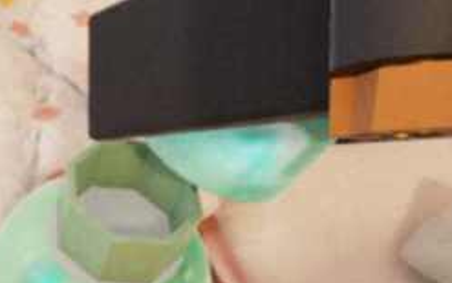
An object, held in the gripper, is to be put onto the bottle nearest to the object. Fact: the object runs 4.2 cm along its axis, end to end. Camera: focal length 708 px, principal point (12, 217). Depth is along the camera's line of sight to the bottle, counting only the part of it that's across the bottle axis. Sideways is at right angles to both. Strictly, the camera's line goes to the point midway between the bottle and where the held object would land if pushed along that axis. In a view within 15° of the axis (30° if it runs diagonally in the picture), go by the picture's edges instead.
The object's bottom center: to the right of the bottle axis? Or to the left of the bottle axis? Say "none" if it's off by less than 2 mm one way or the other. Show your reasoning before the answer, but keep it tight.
Bottom at (210, 133), bottle at (134, 188)
Gap along the axis ≈ 14.6 mm
Pushed straight on, it lands at (185, 184)
Its miss has a component of 45.8 px to the right
Scale that way ≈ 5.12 px/mm
Offset = 45.8 / 5.12 = 8.9 mm
Answer: Right

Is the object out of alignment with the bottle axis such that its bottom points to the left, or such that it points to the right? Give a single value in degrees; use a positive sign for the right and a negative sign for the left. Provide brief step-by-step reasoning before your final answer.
Bottom at (210, 133)
10 mm back along its center line: (242, 93)
If it were straight, that would be at (229, 93)
The difference has a component of 11.4 px to the right
At about 5.93 px/mm, that's 11.4 / 5.93 = 1.9 mm
Its top leans asin(1.9 / 10) = 11° that way, so its bottom points to the left
Answer: -11

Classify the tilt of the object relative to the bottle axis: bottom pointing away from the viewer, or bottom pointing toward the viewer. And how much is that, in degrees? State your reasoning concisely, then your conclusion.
If it were straight, the object would be seen about 49° from end-on
It's seen about 59° from end-on
Its top leans 59 - 49 = 10° away from the viewer, so its bottom points toward the viewer
Answer: Toward, 10°

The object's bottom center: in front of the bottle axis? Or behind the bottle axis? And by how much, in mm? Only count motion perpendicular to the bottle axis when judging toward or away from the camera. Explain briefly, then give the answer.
Bottom at (210, 133), bottle at (134, 188)
Gap along the axis ≈ 14.6 mm
Pushed straight on, it lands at (185, 184)
Its miss has a component of 23.5 px away from the viewer
Scale that way ≈ 3.69 px/mm
Offset = 23.5 / 3.69 = 6.4 mm
Answer: Behind, 6.4 mm

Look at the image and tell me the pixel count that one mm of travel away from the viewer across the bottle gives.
3.8

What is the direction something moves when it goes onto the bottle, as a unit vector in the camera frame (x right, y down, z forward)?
[-0.11, 0.60, 0.79]

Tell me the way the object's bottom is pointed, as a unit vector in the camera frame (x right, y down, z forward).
[-0.35, 0.61, 0.71]

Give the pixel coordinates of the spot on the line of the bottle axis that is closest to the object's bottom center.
(154, 137)
